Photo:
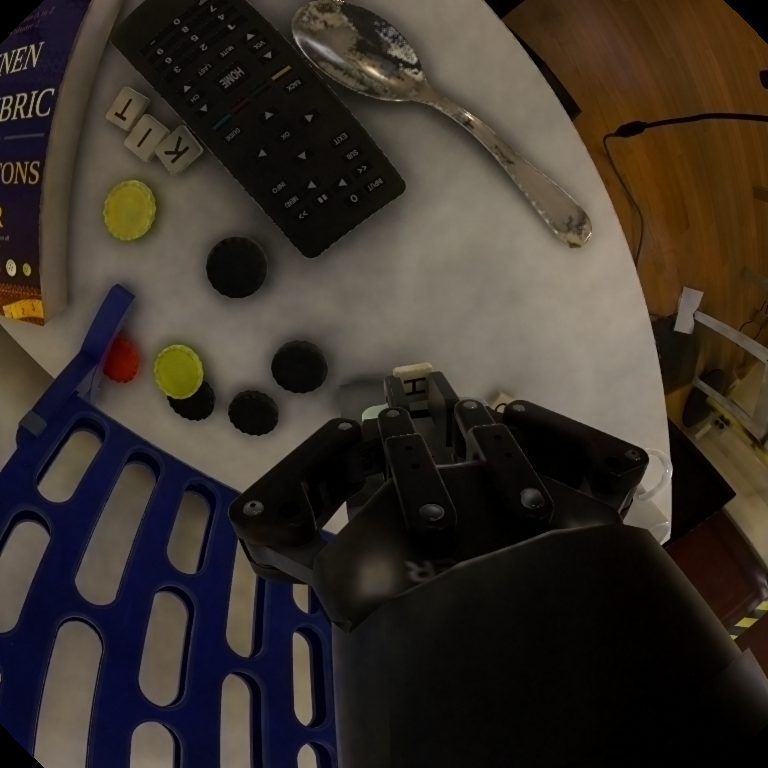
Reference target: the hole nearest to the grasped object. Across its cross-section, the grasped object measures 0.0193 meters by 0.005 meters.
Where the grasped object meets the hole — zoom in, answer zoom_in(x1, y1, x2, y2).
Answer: zoom_in(370, 340, 470, 440)
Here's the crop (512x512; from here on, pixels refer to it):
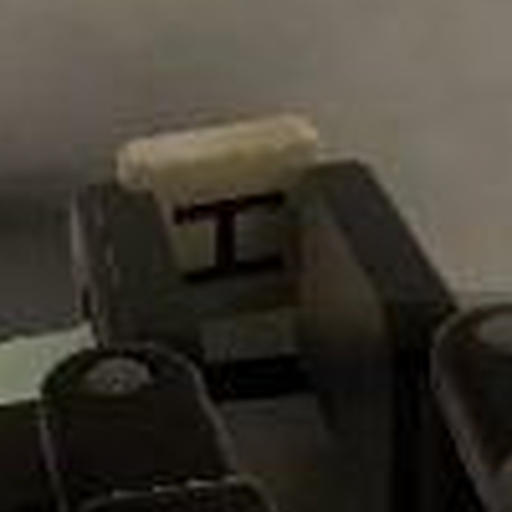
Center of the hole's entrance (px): (223, 381)
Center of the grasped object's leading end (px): (219, 311)
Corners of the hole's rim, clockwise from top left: (119, 372), (313, 353), (328, 390), (128, 410)
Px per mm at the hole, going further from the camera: 5.9
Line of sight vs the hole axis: 52 degrees
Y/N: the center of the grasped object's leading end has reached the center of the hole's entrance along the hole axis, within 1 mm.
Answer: No
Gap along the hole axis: 10 mm
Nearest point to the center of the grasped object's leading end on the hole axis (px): (226, 301)
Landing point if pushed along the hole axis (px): (216, 391)
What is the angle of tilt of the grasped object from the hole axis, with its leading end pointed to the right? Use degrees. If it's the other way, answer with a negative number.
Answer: 1
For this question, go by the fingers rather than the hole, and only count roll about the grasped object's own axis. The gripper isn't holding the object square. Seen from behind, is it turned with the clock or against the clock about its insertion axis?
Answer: It's turned against the clock.
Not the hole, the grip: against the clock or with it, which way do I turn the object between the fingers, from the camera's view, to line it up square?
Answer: with
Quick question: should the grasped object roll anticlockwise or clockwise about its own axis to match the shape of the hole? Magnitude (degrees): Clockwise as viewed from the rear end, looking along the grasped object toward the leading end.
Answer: Clockwise, 9 degrees
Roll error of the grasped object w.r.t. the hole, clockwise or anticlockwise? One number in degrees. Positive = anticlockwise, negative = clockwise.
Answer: 9
